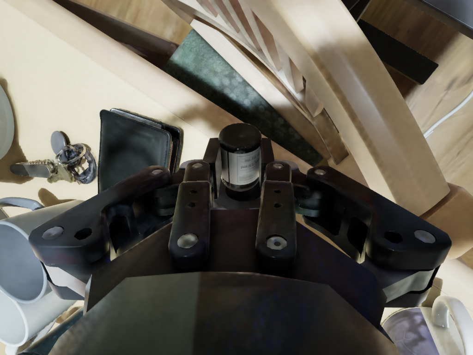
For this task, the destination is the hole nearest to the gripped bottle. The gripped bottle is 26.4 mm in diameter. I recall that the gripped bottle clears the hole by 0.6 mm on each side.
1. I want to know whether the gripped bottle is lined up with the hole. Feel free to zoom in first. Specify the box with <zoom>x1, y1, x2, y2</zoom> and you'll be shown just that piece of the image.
<zoom>180, 110, 290, 220</zoom>
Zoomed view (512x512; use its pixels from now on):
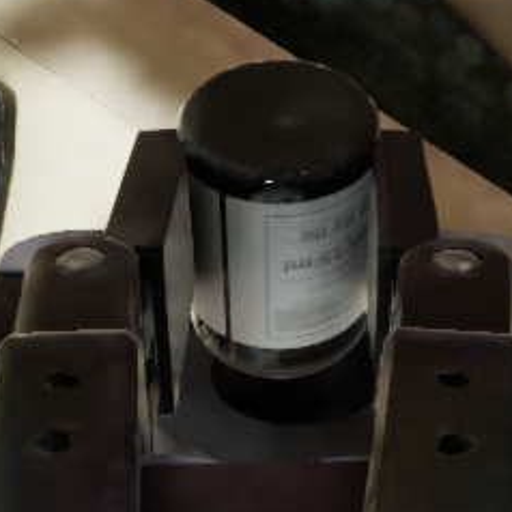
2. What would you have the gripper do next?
Swing the gripped bottle's tail end 2.4° to the left and 12.0° further from the camera, pivoting on its leading end. Shift the gripped bottle 3.1 mm to the right. Then guide it straight in.
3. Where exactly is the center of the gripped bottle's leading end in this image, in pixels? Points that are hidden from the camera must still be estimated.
[279, 357]
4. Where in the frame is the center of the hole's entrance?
[300, 368]
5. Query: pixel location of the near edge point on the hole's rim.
[304, 424]
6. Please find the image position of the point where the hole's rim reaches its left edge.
[210, 373]
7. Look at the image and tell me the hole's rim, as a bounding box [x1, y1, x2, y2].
[210, 317, 391, 424]
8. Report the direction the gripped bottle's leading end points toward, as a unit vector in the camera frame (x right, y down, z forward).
[0.01, 0.70, 0.72]
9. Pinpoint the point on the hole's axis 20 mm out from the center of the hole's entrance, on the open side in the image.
[294, 256]
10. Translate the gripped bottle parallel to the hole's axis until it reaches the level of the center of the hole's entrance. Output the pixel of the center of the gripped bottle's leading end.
[280, 369]
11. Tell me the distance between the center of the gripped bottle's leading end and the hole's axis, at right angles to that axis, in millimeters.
3.1 mm
